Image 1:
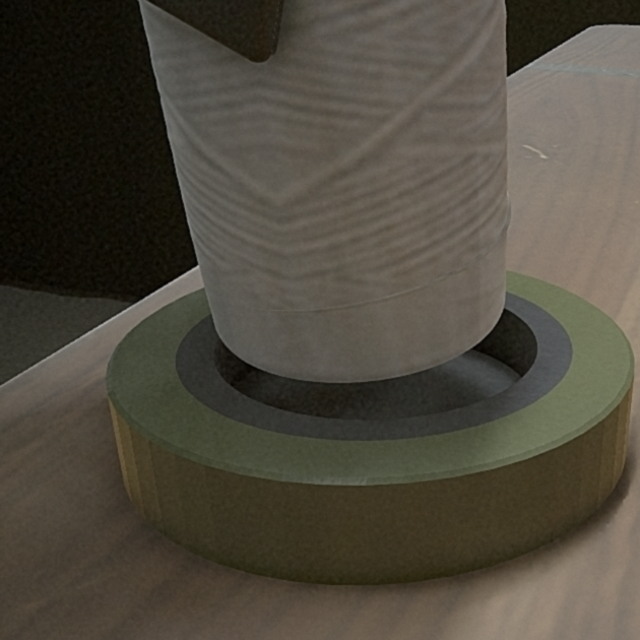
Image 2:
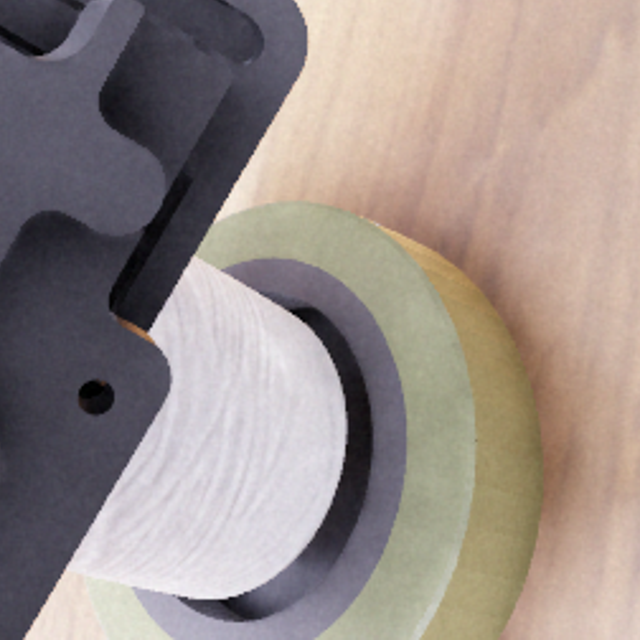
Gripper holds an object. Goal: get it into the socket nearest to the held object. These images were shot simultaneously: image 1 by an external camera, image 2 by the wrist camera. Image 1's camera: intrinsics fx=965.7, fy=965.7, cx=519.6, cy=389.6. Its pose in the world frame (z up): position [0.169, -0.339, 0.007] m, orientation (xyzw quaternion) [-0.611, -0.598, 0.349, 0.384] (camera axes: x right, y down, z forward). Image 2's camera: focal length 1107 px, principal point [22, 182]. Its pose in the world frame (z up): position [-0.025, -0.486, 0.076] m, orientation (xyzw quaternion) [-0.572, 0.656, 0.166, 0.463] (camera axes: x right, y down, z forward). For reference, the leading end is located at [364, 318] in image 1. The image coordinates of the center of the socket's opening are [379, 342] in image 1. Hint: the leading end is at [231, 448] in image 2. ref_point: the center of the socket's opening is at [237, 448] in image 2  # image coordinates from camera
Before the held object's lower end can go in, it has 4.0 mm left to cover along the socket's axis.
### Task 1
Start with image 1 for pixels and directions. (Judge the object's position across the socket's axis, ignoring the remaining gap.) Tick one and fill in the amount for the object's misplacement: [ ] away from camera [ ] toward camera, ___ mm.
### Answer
Away from camera, 1.3 mm
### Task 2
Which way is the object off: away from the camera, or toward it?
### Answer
away
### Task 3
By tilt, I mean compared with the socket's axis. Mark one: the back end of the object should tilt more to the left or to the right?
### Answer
right
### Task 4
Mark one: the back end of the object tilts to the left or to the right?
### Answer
left
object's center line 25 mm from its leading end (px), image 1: [348, 177]
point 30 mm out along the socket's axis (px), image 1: [372, 170]
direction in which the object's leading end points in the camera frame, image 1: [0.02, 0.85, 0.52]
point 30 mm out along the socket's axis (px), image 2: [102, 412]
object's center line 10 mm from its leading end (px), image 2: [190, 432]
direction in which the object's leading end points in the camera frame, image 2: [0.76, 0.39, 0.53]
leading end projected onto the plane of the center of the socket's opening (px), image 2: [248, 452]
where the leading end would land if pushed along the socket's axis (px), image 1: [365, 339]
